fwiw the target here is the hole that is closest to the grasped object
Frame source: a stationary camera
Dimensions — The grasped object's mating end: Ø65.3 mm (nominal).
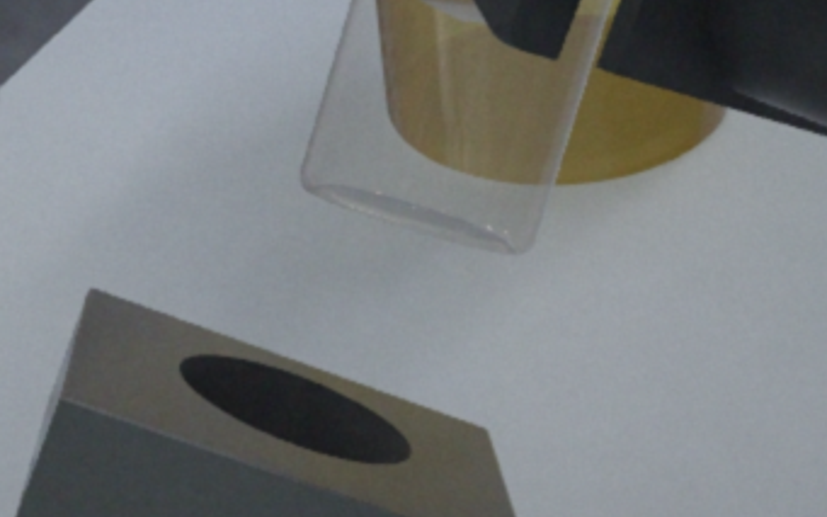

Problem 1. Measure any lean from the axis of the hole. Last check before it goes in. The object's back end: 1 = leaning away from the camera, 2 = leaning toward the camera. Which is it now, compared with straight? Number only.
1
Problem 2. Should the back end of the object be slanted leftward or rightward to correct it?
It should be slanted rightward.
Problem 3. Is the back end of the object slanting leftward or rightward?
It slants leftward.
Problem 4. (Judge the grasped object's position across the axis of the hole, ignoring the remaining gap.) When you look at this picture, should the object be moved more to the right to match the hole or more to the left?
left
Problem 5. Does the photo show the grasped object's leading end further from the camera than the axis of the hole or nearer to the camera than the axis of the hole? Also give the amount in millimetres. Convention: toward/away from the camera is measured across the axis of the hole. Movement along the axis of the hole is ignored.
Hard to tell from this view: somewhere between 7 mm further and 18 mm further. A closer look or another angle would help.
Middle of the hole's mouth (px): (296, 408)
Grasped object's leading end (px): (413, 220)
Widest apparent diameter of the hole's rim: 247 px
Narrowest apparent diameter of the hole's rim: 66 px
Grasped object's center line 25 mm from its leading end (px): (441, 130)
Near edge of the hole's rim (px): (282, 440)
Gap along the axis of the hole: 57 mm
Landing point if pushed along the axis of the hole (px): (336, 414)
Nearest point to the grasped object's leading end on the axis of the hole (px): (373, 211)
